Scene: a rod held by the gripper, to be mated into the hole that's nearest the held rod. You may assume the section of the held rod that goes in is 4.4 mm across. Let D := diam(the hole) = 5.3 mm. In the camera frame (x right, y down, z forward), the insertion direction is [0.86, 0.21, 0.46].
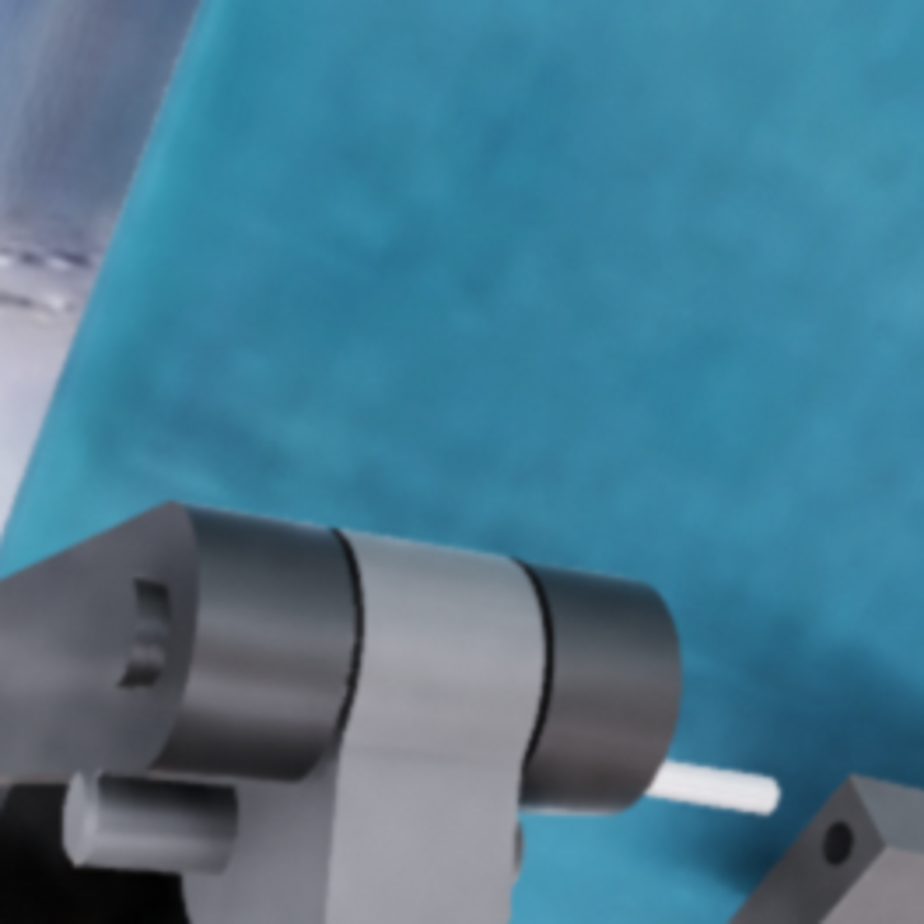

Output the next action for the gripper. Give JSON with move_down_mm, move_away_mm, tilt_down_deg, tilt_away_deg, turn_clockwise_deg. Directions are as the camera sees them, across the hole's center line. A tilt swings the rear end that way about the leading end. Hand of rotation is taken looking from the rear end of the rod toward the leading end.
{"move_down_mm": 3.9, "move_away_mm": -6.7, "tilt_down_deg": -2, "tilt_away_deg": -4, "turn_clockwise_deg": 0}
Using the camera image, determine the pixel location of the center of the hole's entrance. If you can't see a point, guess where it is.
(837, 843)
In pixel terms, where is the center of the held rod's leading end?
(771, 796)
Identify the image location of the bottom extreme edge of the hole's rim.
(833, 865)
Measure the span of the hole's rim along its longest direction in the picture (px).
44
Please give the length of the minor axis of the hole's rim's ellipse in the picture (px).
29
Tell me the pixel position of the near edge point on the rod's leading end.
(781, 798)
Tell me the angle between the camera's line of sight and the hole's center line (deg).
50
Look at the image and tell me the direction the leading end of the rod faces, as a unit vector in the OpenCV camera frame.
[0.90, 0.17, 0.39]
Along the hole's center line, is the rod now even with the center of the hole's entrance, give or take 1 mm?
No
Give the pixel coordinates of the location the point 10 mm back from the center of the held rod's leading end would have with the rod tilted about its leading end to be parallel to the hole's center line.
(704, 782)
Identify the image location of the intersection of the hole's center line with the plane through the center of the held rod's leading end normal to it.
(799, 835)
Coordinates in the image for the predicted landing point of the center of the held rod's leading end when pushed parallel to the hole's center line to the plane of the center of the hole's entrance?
(809, 804)
